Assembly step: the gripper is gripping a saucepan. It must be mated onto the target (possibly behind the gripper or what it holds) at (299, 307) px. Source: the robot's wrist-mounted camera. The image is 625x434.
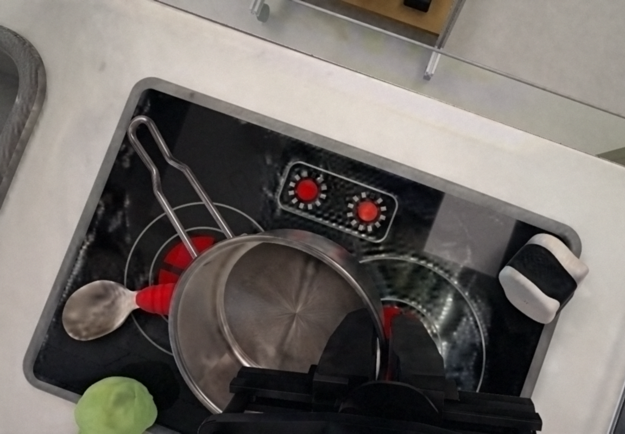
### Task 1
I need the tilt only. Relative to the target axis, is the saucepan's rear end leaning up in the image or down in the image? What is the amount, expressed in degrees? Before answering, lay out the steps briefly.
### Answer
Leading end at (296, 312)
30 mm back along its center line: (273, 346)
If it were straight, that would be at (284, 327)
The difference has a component of 19.5 px down in the image
At about 2.39 px/mm, that's 19.5 / 2.39 = 8.2 mm
Its rear end leans asin(8.2 / 30) = 16° that way, so its leading end points up in the image
So: down, 16°
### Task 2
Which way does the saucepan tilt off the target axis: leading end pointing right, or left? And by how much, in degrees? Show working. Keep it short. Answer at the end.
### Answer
Leading end at (296, 312)
30 mm back along its center line: (273, 346)
If it were straight, that would be at (284, 327)
The difference has a component of 12.2 px left
At about 2.35 px/mm, that's 12.2 / 2.35 = 5.2 mm
Its rear end leans asin(5.2 / 30) = 10° that way, so its leading end points right
So: right, 10°
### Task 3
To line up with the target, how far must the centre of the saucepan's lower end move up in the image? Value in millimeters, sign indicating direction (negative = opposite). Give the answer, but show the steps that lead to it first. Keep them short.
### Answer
Leading end at (296, 312), target at (299, 307)
Gap along the axis ≈ 24.9 mm
Pushed straight on, it lands at (303, 303)
Its miss has a component of 4.5 px up in the image
Scale that way ≈ 1.76 px/mm
Offset = 4.5 / 1.76 = 2.6 mm
So: -2.6
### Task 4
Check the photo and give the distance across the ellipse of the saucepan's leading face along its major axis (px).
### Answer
172 px
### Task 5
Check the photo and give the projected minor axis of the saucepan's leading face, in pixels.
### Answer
148 px
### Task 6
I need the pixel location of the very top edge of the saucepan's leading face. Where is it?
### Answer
(288, 229)
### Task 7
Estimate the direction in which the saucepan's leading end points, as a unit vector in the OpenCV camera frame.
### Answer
[0.19, -0.22, 0.96]
